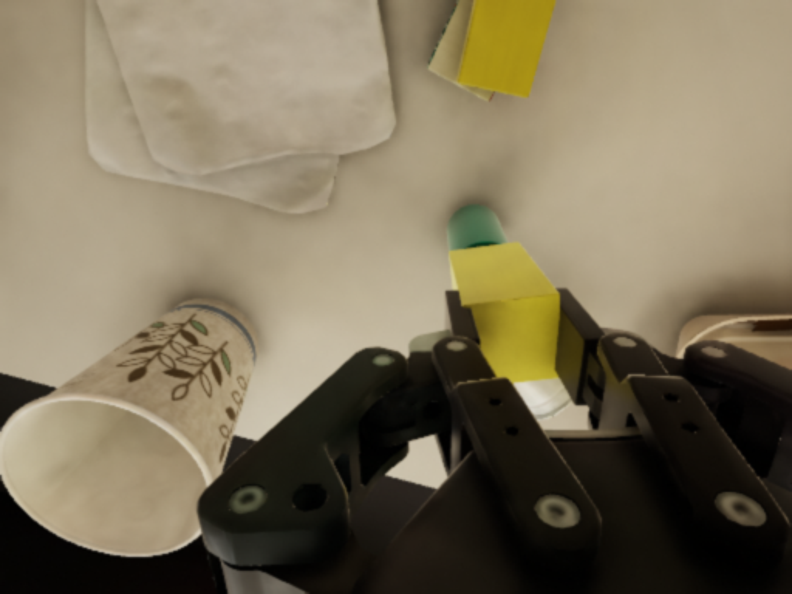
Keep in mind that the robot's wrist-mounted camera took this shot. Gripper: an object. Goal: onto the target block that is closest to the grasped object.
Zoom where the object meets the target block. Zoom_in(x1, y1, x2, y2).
zoom_in(380, 190, 570, 380)
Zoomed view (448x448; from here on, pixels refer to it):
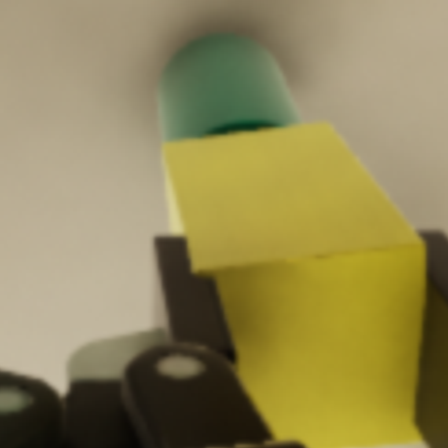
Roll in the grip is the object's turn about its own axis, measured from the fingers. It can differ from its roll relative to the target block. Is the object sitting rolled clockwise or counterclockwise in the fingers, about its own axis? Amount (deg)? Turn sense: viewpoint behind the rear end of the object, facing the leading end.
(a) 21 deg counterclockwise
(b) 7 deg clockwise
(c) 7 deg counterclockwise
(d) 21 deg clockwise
c
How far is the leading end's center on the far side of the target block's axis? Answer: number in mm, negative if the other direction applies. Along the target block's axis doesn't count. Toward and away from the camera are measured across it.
1.6
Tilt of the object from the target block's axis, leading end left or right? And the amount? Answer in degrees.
Left, 3 deg
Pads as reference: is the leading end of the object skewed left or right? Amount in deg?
Right, 1 deg
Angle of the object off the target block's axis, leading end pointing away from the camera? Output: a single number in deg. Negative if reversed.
4
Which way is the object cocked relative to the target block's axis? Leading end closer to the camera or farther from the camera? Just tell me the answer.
Farther
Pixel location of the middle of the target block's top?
(247, 195)
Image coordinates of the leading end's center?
(251, 209)
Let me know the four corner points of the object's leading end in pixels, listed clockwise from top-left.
(160, 142), (329, 120), (338, 273), (177, 293)
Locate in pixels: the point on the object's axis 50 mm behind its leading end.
(301, 325)
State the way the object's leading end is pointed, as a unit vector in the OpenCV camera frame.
[0.03, -0.36, 0.93]
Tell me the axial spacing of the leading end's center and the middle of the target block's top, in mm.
2.6 mm
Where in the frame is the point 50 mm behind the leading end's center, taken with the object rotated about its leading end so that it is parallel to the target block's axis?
(291, 350)
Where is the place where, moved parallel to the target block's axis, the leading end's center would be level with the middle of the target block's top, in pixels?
(249, 203)
